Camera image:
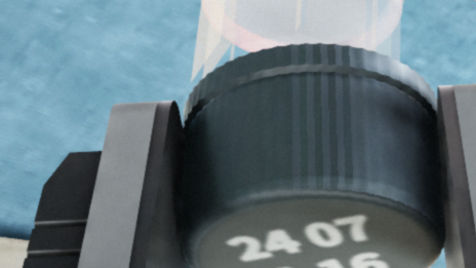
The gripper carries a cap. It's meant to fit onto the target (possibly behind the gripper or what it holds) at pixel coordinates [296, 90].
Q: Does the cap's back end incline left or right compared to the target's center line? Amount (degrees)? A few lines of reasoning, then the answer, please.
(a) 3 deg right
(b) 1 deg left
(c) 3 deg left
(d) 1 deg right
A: Leading end at (312, 117)
10 mm back along its center line: (313, 188)
If it were straight, that would be at (308, 187)
The difference has a component of 5.3 px right
At about 8.53 px/mm, that's 5.3 / 8.53 = 0.6 mm
Its back end leans asin(0.6 / 10) = 3° that way, so its leading end points left
=> a

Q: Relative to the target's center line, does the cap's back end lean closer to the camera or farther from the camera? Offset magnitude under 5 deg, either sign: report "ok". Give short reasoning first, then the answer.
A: Leading end at (312, 117)
10 mm back along its center line: (313, 188)
If it were straight, that would be at (308, 187)
The difference has a component of 0.8 px farther from the camera
At about 4.35 px/mm, that's 0.8 / 4.35 = 0.2 mm
Its back end leans asin(0.2 / 10) = 1° that way, so its leading end points closer to the camera
=> ok

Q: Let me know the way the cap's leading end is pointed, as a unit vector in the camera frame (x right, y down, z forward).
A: [-0.06, -0.82, 0.57]

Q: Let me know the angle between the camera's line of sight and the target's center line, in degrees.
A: 55

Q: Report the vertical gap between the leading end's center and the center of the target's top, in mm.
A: 4.1

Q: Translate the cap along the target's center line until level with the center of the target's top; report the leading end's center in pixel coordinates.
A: (313, 89)
